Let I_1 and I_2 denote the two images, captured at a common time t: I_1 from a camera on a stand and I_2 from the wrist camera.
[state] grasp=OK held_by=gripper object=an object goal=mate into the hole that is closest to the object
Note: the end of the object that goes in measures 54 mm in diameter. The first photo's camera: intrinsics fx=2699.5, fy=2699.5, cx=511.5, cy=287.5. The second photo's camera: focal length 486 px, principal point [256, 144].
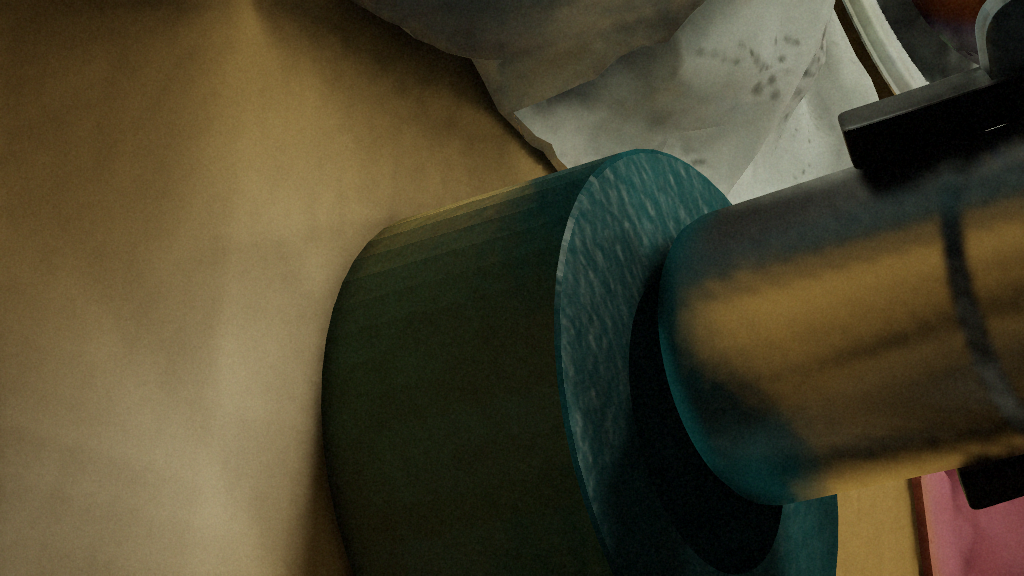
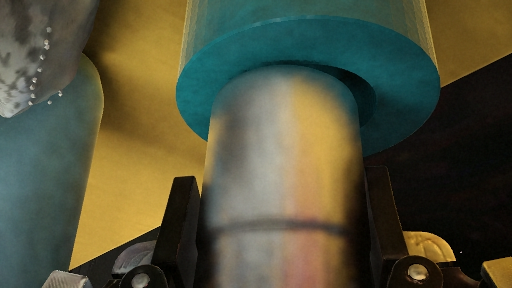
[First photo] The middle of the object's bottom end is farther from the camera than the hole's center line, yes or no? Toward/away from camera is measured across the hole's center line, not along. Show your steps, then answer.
The first photo: leading end at [722, 364], hole at [709, 420]
The second photo: leading end at [284, 103], hole at [304, 108]
Let g be the gap along the axis, d the offset away from the first photo's camera, and s the offset downward in the first photo
s ≈ -9.0 mm
In the first photo it looks 4.5 mm out along the axis: 0.89 g + 0.45 d = 4.5
In the second photo it looks -2.2 mm out along the axis: 0.83 g - 0.54 d + 0.12 s = -2.2
Solving: g = 2.3 mm, d = 5.5 mm
So: yes
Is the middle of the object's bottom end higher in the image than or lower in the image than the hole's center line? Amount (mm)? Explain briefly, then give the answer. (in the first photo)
Leading end at [722, 364], hole at [709, 420]
Gap along the axis ≈ 2.3 mm
Pushed straight in, it lands at [711, 367]
Its miss has a component of 51.2 px up in the image
Scale that way ≈ 5.66 px/mm
Offset = 51.2 / 5.66 = 9.0 mm
So: higher, 9.0 mm
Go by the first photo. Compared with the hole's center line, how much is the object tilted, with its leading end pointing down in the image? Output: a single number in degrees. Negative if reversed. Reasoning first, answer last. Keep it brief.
Leading end at [722, 364]
50 mm back along its center line: [981, 296]
If it were straight, that would be at [981, 299]
The difference has a component of 3.6 px up in the image
At about 5.95 px/mm, that's 3.6 / 5.95 = 0.6 mm
Its back end leans asin(0.6 / 50) = 1° that way, so its leading end points down in the image
So: 1
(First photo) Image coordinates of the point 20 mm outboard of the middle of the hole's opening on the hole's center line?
[810, 396]
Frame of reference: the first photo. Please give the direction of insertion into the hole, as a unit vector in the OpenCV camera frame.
[-0.83, 0.23, 0.50]
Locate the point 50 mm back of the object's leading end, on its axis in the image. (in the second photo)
[282, 232]
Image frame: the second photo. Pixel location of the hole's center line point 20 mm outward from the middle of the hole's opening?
[306, 154]
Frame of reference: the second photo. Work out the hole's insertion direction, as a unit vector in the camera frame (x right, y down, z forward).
[0.03, -0.87, 0.49]
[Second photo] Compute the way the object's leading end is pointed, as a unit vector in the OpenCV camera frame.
[0.04, -0.87, 0.50]
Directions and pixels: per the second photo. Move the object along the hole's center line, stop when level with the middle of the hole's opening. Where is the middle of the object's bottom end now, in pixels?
[284, 98]
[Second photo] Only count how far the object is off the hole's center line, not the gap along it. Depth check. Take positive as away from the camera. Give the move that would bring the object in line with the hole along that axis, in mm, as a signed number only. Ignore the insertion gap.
+7.3
